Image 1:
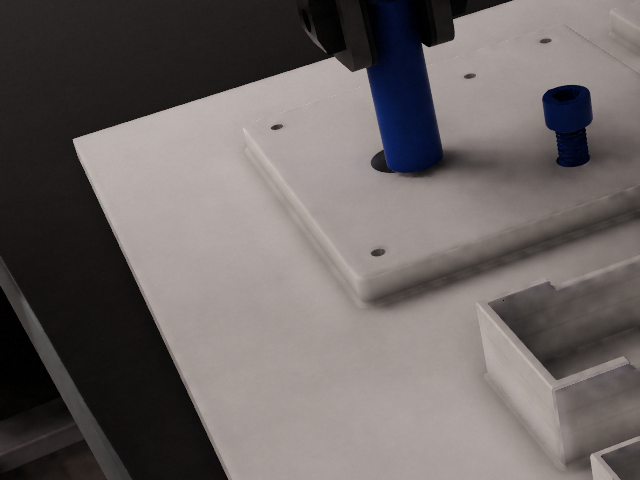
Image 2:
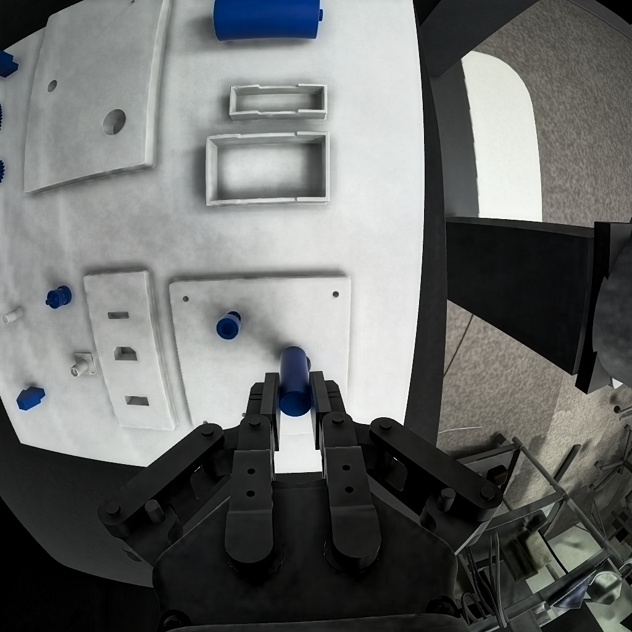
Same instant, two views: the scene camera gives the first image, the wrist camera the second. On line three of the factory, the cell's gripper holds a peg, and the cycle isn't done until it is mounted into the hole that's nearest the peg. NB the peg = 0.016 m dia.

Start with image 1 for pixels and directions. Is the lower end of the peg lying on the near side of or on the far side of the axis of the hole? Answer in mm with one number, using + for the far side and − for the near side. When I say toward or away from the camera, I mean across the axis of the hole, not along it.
-5
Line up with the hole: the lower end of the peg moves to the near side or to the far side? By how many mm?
5 mm to the far side
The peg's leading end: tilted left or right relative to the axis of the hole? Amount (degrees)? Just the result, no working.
1 degree right
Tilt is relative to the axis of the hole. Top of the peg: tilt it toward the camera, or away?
Toward
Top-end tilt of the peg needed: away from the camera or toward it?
The top end needs tilting 4° toward the camera.
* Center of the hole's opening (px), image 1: [401, 157]
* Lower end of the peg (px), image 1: [415, 161]
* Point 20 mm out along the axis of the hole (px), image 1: [388, 93]
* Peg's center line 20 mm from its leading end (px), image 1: [401, 94]
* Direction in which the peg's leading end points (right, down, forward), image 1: [0.21, 0.88, 0.43]
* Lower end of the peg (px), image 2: [293, 357]
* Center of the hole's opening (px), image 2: [297, 365]
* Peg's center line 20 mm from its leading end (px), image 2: [294, 374]
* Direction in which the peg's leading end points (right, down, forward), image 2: [-0.08, -0.36, 0.93]
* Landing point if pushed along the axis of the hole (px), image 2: [293, 356]
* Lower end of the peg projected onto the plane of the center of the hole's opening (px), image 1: [415, 163]
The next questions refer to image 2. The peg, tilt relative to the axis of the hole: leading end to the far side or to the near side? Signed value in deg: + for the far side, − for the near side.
-4
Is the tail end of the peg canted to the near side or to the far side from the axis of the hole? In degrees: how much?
4 degrees to the far side
